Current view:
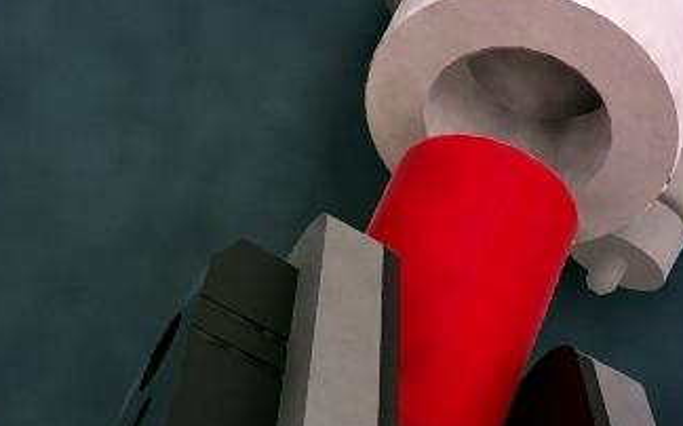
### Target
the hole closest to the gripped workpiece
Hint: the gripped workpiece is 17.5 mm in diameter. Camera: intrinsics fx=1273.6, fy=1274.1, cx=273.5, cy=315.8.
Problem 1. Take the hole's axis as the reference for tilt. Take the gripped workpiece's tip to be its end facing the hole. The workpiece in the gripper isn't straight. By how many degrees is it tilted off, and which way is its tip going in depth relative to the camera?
17°, tip toward the camera
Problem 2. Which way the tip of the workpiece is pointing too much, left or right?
It points too much to the right.
